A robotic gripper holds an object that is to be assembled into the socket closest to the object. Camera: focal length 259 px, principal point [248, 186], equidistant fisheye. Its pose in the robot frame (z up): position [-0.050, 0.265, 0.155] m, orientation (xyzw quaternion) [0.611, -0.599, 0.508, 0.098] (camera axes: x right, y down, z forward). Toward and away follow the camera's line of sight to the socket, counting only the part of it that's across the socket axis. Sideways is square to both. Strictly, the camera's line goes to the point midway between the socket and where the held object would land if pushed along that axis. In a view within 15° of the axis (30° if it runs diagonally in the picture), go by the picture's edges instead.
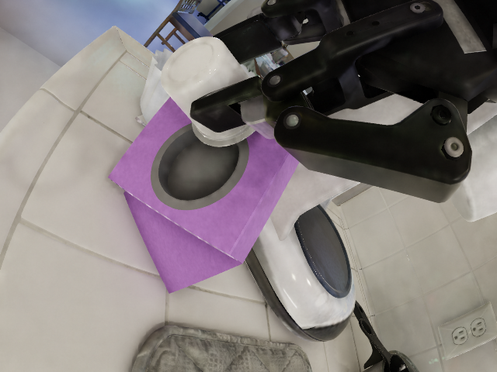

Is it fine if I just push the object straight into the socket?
Not yet. Tilt the object's rear end 10° right and 5° to the far side, pivoting on its leading end. Move the object 30.6 mm left and 16.9 mm to the near side. Then slide it straight in.
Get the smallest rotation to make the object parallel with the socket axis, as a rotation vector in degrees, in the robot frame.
[9, 3, -6]
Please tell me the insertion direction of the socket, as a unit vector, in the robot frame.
[0.00, -0.90, -0.44]
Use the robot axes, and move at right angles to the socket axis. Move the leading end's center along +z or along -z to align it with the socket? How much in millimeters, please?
-z, 23.4 mm
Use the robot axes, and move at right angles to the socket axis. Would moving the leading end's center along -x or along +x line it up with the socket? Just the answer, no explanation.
-x
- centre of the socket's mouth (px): [196, 159]
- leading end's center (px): [228, 109]
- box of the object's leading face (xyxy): [192, 77, 268, 147]
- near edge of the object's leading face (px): [248, 137]
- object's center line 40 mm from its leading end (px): [194, 66]
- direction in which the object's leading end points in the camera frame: [0.35, 0.29, 0.89]
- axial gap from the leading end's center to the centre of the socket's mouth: 5.8 mm
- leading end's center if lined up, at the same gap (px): [192, 154]
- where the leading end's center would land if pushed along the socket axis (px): [231, 116]
